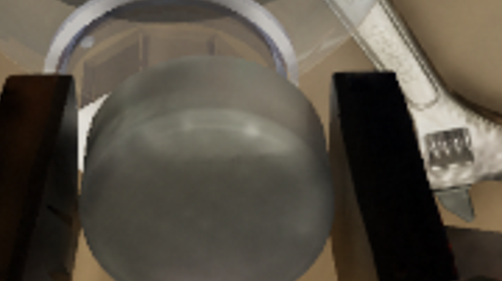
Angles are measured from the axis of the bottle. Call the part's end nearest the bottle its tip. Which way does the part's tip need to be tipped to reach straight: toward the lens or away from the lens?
Toward the lens, by 6.8°.
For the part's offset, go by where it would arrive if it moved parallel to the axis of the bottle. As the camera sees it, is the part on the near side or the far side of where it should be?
the near side
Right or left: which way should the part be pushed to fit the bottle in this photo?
It should be pushed to the left.
